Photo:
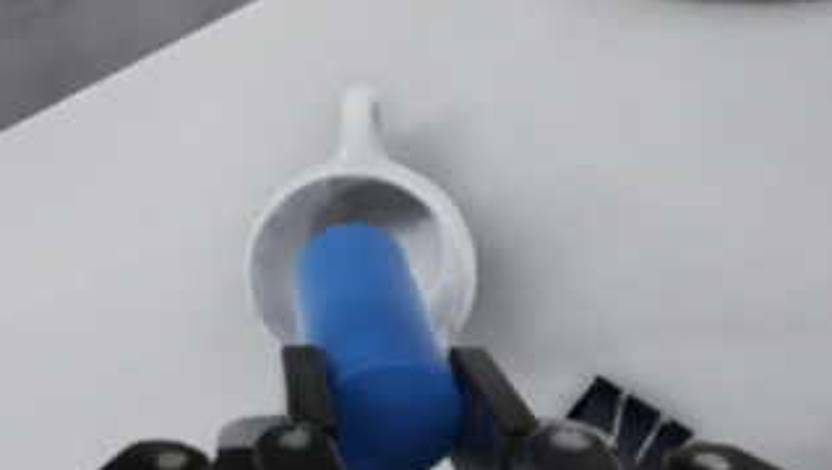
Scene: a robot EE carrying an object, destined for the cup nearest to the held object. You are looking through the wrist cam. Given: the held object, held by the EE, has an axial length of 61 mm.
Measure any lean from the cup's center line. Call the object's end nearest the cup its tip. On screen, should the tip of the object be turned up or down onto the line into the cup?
down
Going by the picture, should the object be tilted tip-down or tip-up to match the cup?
tip-down
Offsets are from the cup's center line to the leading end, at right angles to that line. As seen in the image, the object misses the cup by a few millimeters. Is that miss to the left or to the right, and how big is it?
To the right, 2 mm
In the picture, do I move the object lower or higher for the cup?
Move it lower in the picture.
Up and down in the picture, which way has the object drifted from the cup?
Up
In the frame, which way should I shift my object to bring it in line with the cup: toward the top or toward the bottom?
bottom
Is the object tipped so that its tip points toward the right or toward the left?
Its tip points toward the left.
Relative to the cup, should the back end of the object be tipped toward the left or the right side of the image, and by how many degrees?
Toward the left side, 17 degrees
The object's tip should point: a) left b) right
b
